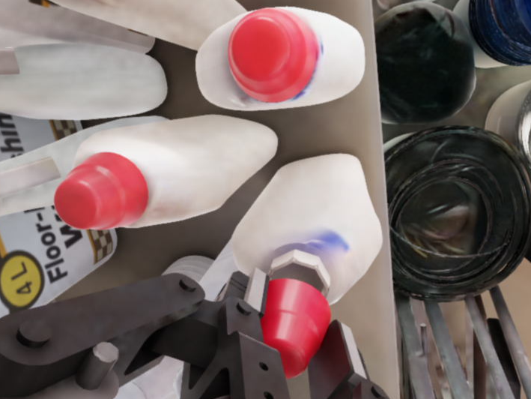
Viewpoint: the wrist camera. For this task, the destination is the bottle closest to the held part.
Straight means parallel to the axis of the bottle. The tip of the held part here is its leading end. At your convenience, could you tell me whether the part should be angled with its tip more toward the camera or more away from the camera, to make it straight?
Away
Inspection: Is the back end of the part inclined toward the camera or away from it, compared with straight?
The back end is inclined 11° away from the camera.
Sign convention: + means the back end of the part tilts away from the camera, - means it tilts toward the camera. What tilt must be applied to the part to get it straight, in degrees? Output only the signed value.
-11
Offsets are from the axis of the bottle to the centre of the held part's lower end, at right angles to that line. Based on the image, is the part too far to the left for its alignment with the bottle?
Yes
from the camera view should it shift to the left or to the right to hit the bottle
to the right
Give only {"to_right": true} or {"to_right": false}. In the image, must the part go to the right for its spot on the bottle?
{"to_right": true}
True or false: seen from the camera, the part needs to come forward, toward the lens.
True
